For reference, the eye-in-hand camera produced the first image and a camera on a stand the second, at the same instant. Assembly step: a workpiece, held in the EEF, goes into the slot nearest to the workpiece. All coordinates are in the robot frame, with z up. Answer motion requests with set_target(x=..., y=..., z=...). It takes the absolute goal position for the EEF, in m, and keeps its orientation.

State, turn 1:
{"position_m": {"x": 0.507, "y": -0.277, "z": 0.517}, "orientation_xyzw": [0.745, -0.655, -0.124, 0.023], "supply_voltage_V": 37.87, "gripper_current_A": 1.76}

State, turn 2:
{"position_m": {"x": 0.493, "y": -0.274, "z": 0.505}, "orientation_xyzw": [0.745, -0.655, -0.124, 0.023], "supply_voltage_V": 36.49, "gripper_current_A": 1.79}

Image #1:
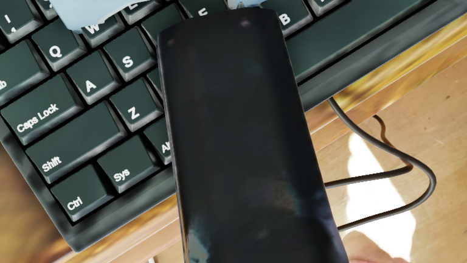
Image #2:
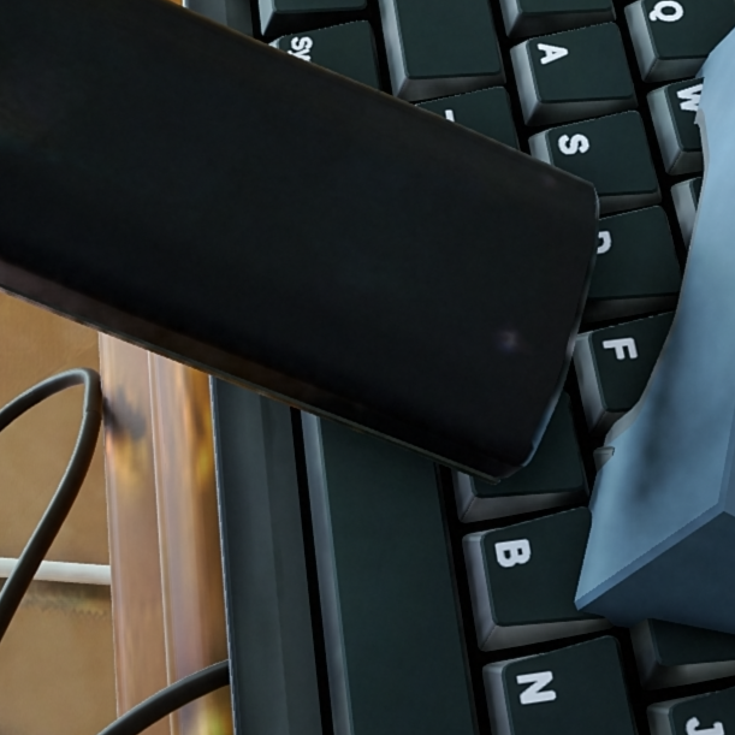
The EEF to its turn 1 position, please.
set_target(x=0.507, y=-0.277, z=0.517)
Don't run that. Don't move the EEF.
set_target(x=0.493, y=-0.274, z=0.505)
